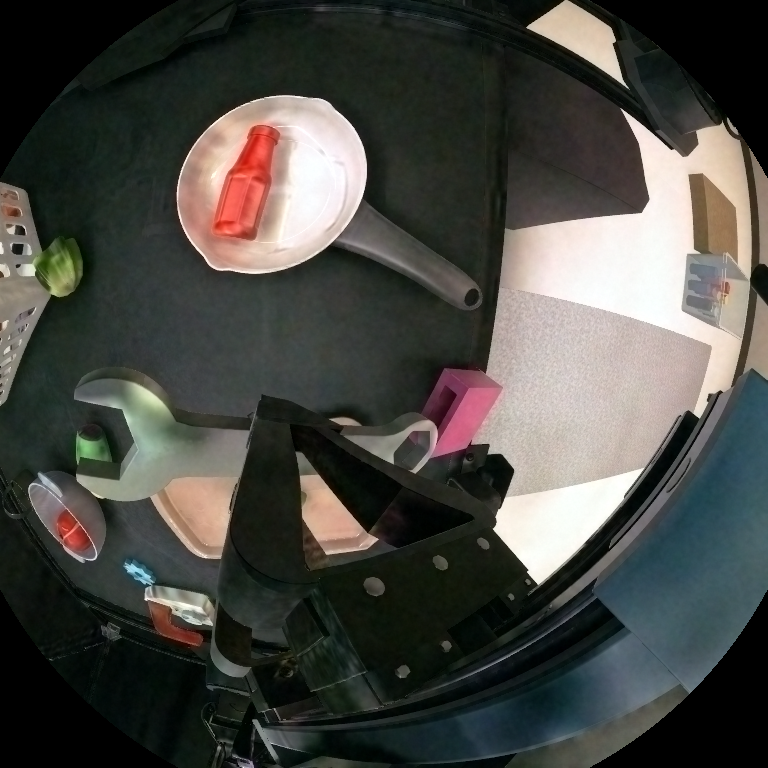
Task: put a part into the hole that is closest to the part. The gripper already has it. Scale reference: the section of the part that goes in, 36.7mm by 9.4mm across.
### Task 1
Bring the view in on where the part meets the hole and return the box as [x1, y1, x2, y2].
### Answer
[160, 220, 540, 600]
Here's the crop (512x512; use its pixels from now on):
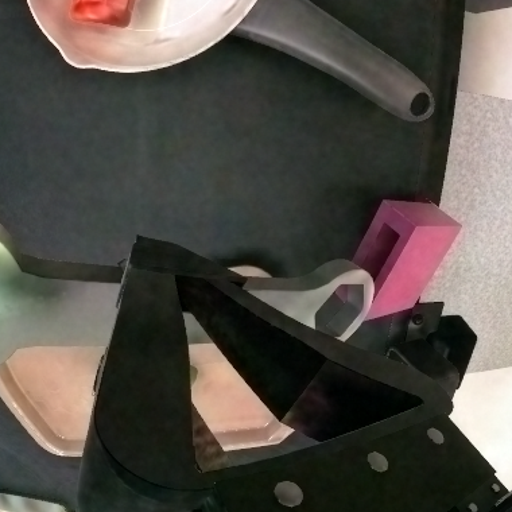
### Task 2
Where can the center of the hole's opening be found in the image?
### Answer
(373, 263)
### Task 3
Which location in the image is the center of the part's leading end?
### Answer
(361, 304)
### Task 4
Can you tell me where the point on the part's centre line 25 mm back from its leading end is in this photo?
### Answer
(321, 306)
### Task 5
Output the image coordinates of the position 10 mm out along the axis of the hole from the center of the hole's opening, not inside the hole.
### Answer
(358, 265)
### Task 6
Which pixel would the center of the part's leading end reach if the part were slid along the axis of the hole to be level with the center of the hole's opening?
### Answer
(378, 301)
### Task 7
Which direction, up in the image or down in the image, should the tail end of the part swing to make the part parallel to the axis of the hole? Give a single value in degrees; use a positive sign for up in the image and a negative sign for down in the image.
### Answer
-6.4
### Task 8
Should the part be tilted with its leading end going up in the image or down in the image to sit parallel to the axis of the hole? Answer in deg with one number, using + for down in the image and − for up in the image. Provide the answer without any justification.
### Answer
-6.4
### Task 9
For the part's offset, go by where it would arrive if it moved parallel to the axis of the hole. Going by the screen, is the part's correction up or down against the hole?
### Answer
The correction is up on the screen.
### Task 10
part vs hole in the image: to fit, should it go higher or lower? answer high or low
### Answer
high
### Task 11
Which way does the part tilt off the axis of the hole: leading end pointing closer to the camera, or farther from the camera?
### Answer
Farther
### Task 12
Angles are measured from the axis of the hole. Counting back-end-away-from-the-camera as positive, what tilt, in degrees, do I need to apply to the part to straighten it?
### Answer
4.2 degrees
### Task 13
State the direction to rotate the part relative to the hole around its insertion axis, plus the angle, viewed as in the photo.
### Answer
clockwise, 11.0°
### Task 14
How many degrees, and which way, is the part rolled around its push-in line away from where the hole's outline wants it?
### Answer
11.0° counterclockwise.
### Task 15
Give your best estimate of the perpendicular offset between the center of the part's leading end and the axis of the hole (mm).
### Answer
16.8
